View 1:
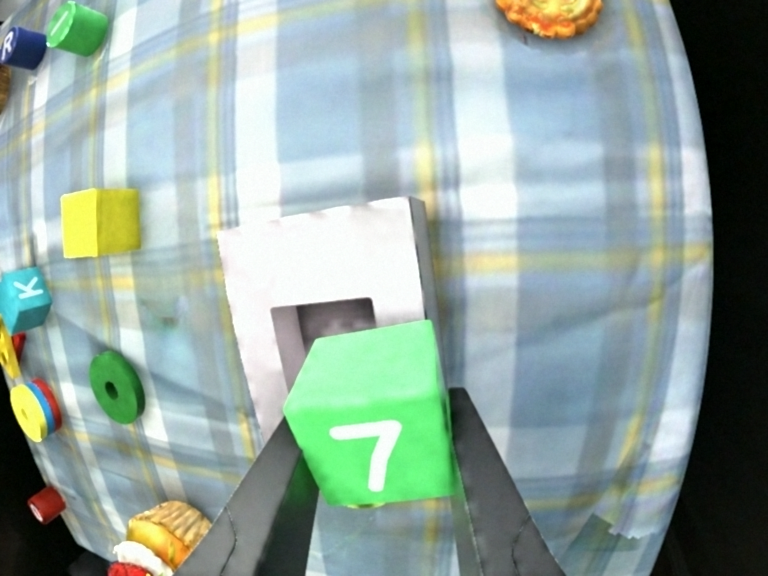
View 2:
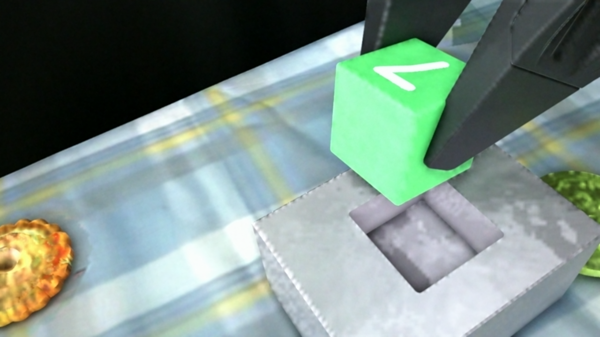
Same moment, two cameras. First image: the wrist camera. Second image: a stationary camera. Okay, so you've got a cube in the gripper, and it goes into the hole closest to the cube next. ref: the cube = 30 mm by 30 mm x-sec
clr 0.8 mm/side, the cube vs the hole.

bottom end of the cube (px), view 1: [385, 378]
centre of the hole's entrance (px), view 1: [327, 355]
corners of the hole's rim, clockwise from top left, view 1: [269, 307], [371, 296], [388, 401], [290, 404]
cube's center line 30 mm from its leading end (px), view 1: [374, 458]
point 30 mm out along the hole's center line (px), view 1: [284, 399]
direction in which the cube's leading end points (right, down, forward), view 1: [0.07, -0.34, 0.94]
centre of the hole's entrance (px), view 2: [424, 223]
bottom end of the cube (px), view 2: [398, 159]
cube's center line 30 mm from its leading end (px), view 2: [415, 70]
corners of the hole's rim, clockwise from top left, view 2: [347, 213], [428, 165], [506, 235], [418, 294]
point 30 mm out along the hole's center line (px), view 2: [437, 154]
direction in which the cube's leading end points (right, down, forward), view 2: [-0.02, 0.77, 0.64]
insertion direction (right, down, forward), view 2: [0.08, 0.64, 0.76]
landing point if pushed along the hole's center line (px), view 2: [397, 177]
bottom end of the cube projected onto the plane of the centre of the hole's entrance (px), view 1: [390, 367]
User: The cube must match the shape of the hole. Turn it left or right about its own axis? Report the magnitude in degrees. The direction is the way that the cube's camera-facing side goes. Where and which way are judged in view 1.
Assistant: right, 3°
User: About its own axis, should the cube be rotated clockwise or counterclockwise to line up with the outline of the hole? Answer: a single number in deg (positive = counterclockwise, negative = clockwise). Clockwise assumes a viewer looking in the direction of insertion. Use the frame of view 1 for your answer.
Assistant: -3
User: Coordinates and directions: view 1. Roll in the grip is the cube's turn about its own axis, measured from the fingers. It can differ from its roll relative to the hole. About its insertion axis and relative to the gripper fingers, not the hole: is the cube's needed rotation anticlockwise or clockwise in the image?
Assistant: clockwise
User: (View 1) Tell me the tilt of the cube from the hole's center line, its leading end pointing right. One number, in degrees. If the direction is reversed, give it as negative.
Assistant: -7
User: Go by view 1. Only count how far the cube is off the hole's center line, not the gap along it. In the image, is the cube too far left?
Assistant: No
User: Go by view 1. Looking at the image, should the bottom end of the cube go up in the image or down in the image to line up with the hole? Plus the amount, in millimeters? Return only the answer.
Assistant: up, 2.2 mm
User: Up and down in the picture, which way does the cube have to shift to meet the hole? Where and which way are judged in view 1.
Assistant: Up
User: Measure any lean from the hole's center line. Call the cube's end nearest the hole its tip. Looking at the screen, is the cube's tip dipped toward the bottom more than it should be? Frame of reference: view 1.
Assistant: No
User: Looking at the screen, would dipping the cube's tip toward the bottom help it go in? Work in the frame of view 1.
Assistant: Yes
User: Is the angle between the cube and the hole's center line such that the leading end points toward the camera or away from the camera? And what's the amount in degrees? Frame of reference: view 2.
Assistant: toward, 11°
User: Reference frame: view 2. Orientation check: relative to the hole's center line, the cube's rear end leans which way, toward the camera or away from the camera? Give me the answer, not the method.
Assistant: away
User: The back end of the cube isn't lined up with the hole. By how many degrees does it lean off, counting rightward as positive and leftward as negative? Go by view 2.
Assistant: +3°
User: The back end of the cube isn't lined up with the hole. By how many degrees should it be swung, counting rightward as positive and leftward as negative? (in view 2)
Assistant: -3°
